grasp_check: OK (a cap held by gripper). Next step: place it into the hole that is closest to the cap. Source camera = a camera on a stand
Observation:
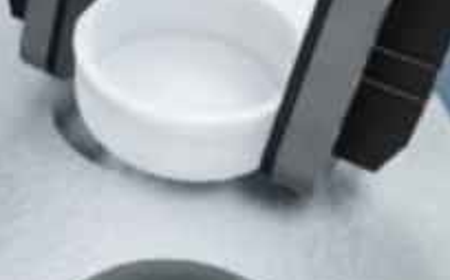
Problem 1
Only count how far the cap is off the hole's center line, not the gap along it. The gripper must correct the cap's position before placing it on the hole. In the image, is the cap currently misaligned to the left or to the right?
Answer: To the right

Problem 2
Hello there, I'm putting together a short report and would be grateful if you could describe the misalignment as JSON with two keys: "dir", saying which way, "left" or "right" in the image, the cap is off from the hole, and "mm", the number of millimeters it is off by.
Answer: {"dir": "right", "mm": 4.1}

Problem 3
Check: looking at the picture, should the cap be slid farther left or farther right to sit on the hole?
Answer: Farther left

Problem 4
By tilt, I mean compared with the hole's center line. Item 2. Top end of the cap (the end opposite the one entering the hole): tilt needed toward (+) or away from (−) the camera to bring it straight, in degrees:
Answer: -5°

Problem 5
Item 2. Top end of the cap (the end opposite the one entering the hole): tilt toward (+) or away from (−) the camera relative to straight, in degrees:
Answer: 5°

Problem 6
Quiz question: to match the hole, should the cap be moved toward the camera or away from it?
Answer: Away from it

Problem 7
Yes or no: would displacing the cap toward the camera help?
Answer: No

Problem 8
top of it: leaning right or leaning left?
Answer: right

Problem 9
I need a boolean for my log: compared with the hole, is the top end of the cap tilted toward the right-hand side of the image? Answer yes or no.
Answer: yes

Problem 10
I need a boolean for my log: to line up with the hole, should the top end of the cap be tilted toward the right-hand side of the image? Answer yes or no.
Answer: no
